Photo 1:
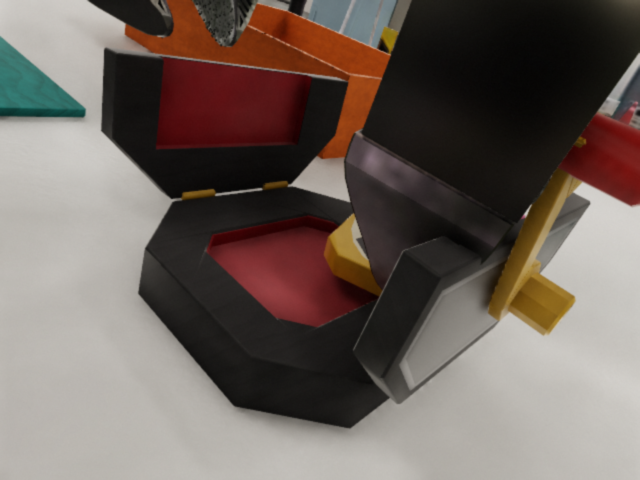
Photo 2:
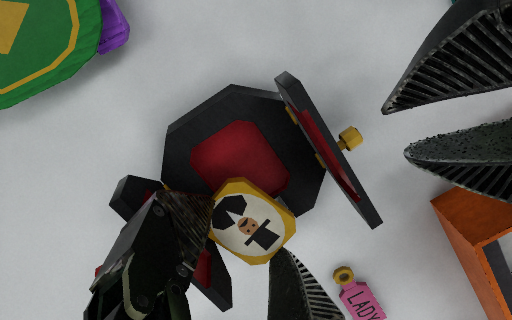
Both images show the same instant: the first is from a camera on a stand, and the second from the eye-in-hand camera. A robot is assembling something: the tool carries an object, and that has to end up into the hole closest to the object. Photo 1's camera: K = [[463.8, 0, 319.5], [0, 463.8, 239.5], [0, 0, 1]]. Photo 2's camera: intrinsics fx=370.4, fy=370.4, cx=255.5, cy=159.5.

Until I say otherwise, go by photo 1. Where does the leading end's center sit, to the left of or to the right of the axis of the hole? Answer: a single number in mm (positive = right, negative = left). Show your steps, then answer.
Leading end at (406, 255), hole at (311, 259)
Gap along the axis ≈ 4.3 mm
Pushed straight in, it lands at (401, 266)
Its miss has a component of 85.4 px right
Scale that way ≈ 3.5 px/mm
Offset = 85.4 / 3.5 = 24.4 mm
Final answer: 24.4

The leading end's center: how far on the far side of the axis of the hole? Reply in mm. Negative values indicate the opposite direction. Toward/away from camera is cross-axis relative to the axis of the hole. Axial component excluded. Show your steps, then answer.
Photo 1: leading end at (406, 255), hole at (311, 259)
Photo 2: leading end at (247, 219), hole at (241, 169)
Let g be the gap along the axis, d the offset away from photo 1's camera, and s the offset to the right in photo 1
s ≈ 24.4 mm
In photo 1 it looks 10.6 mm out along the axis: 0.86 g + 0.5 d - 0.06 s = 10.6
In photo 2 it looks -1.6 mm across the axis (right is positive): 0.8 d - 0.6 s = -1.6
Solving: g = 4.6 mm, d = 16.3 mm
Final answer: 16.3

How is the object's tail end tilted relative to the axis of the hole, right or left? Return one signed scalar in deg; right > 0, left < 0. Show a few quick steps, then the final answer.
Leading end at (406, 255)
10 mm back along its center line: (417, 227)
If it were straight, that would be at (420, 226)
The difference has a component of 3.1 px left
At about 3.56 px/mm, that's 3.1 / 3.56 = 0.9 mm
Its tail end leans asin(0.9 / 10) = 5° that way, so its leading end points right
Final answer: -5

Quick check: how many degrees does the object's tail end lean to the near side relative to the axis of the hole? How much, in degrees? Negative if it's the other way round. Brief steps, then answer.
If it were straight, the object would be seen about 65° from end-on
It's seen about 58° from end-on
Its tail end leans 65 - 58 = 7° to the near side, so its leading end points to the far side
Final answer: 7

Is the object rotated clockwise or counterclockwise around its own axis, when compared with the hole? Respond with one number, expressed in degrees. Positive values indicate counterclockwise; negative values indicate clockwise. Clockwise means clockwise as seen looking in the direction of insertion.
17
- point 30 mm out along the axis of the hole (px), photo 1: (347, 159)
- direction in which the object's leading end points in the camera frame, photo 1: [-0.19, 0.82, 0.55]
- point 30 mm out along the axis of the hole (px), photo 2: (246, 201)
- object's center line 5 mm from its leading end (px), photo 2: (247, 223)
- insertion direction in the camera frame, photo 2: [-0.12, -0.46, 0.88]
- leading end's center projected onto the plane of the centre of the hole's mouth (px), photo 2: (246, 214)
